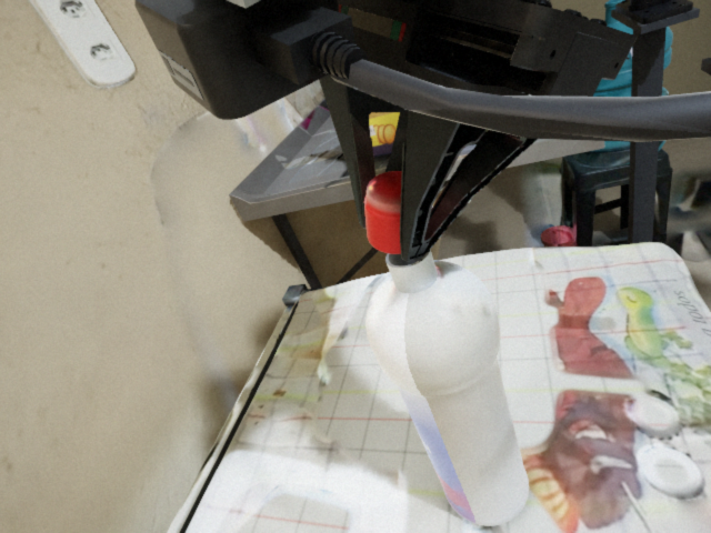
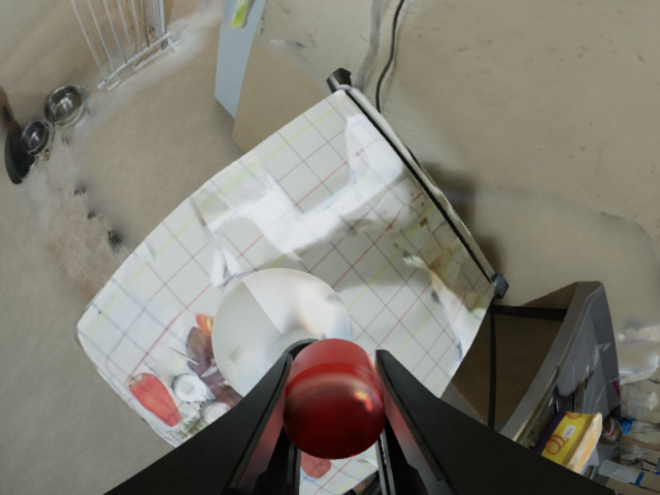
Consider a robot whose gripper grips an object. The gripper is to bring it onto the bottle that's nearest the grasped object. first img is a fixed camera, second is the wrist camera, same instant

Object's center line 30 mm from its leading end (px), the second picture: x=334, y=427
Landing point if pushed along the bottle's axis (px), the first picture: x=400, y=249
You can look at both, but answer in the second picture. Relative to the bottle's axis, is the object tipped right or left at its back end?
Left
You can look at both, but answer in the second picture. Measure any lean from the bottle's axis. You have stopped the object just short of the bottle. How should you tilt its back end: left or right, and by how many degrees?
Right, 20°
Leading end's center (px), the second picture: x=333, y=375
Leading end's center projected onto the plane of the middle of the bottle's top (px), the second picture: x=324, y=367
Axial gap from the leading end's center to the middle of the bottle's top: 9 mm
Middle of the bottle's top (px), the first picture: x=407, y=253
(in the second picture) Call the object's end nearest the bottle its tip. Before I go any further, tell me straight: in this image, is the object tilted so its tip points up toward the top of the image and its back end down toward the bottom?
Yes
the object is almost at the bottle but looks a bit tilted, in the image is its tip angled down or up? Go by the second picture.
its tip is angled up.
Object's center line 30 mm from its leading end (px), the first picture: x=395, y=185
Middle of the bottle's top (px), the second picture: x=308, y=368
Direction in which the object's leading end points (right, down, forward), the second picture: [0.00, -0.02, 1.00]
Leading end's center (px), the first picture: x=395, y=235
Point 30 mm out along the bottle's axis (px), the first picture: x=389, y=200
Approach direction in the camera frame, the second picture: [-0.34, 0.07, 0.94]
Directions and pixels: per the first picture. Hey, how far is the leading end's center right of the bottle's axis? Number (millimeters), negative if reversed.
-2
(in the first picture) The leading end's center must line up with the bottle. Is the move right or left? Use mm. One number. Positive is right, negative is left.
2
